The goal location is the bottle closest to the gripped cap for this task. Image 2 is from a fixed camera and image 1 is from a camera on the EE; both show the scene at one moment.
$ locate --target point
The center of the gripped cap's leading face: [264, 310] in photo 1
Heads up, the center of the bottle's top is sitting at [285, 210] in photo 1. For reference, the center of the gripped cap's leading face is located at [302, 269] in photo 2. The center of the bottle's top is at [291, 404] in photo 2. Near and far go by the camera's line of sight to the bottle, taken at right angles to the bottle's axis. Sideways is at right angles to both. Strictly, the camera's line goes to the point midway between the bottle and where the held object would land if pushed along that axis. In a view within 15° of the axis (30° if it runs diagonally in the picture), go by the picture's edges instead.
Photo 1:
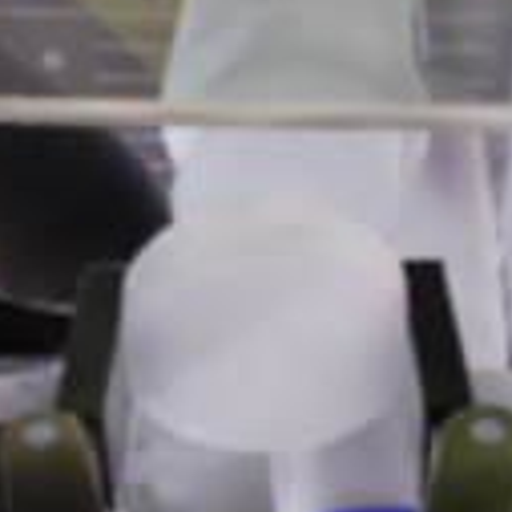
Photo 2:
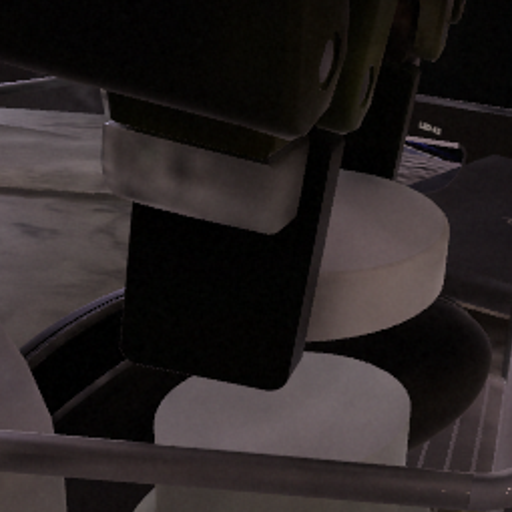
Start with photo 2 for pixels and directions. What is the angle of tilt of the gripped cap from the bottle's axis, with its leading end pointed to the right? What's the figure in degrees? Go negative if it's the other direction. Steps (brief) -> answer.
Leading end at [302, 269]
10 mm back along its center line: [305, 215]
If it were straight, that would be at [306, 213]
The difference has a component of 0.9 px to the left
At about 6.62 px/mm, that's 0.9 / 6.62 = 0.1 mm
Its back end leans asin(0.1 / 10) = 1° that way, so its leading end points to the right
Answer: 1
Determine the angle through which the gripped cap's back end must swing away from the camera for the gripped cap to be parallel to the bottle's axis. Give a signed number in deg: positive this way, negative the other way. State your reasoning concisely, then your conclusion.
If it were straight, the gripped cap would be seen about 68° from end-on
It's seen about 63° from end-on
Its back end leans 68 - 63 = 5° nearer to the camera, so its leading end points further from the camera
Answer: 5
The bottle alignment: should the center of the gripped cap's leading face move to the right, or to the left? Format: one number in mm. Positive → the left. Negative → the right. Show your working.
Leading end at [302, 269], bottle at [291, 404]
Gap along the axis ≈ 25.2 mm
Pushed straight on, it lands at [294, 399]
Its miss has a component of 2.3 px to the right
Scale that way ≈ 6.18 px/mm
Offset = 2.3 / 6.18 = 0.4 mm
Answer: 0.4
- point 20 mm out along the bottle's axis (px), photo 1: [278, 288]
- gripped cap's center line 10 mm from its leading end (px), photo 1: [266, 354]
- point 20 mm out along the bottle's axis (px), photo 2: [298, 301]
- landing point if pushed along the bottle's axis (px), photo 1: [275, 210]
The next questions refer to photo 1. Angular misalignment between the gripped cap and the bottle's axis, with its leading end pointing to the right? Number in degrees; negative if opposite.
-5
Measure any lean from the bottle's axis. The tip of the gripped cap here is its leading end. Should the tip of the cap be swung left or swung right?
It should be swung right.
